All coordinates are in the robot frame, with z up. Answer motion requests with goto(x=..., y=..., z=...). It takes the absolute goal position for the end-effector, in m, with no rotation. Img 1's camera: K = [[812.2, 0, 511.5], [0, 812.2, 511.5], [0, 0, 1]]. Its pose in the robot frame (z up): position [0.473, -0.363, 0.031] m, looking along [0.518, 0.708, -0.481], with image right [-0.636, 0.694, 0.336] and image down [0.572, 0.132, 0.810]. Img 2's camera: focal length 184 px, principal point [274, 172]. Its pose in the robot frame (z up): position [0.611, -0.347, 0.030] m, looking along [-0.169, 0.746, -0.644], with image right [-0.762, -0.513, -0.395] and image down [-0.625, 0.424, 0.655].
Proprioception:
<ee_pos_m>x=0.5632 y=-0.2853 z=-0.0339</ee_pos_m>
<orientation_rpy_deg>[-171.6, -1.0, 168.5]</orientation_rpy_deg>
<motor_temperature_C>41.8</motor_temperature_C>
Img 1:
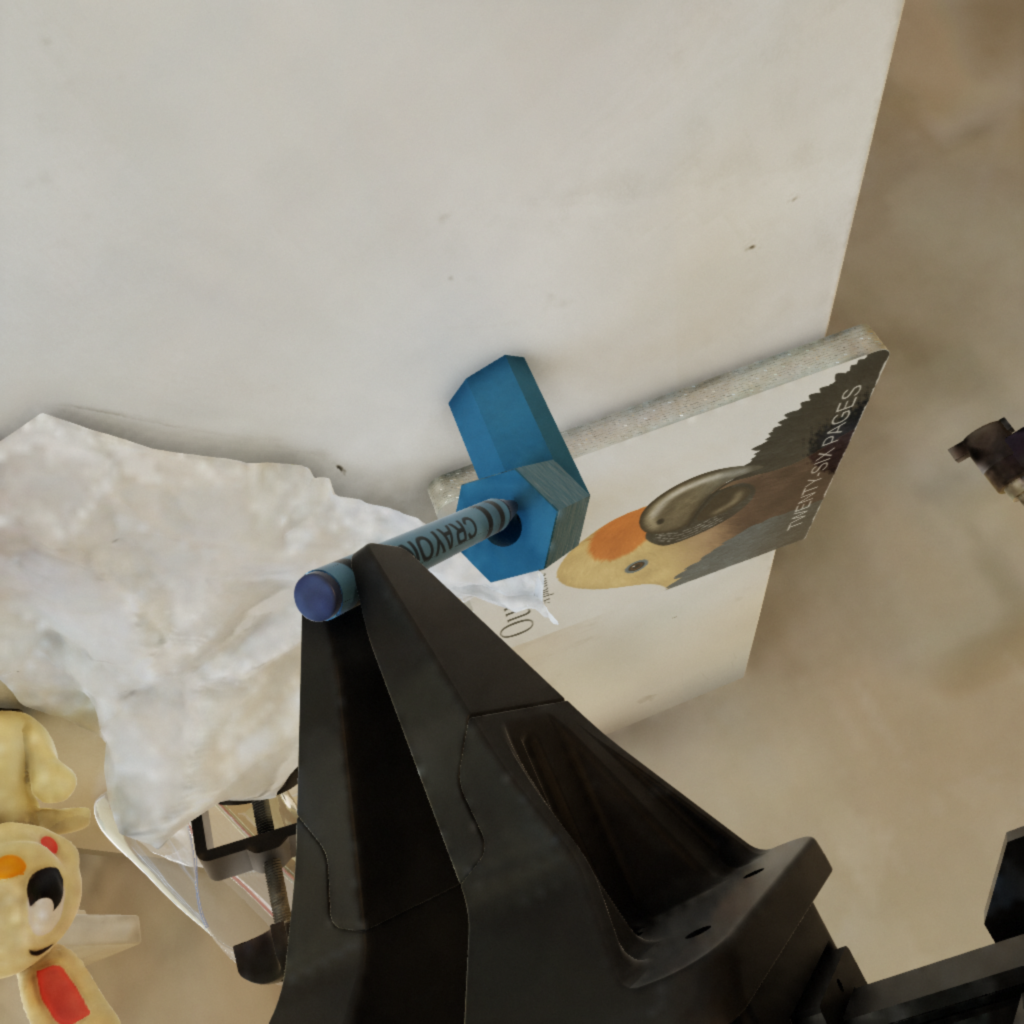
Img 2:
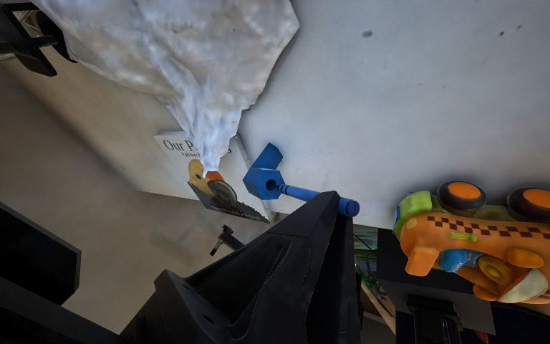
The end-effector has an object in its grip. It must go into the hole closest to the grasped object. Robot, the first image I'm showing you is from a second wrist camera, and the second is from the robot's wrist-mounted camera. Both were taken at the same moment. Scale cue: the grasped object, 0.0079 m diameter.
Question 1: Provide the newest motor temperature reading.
41.8 C
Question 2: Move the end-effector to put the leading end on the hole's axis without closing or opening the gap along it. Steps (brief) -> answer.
Now at x=0.5632 y=-0.2853 z=-0.0339
Move by x=0.0053 y=-0.0002 z=0.0024
x: 0.5632 + 0.0053 = 0.5685
y: -0.2853 - 0.0002 = -0.2855
z: -0.0339 + 0.0024 = -0.0315
Answer: goto(x=0.5685, y=-0.2855, z=-0.0315)
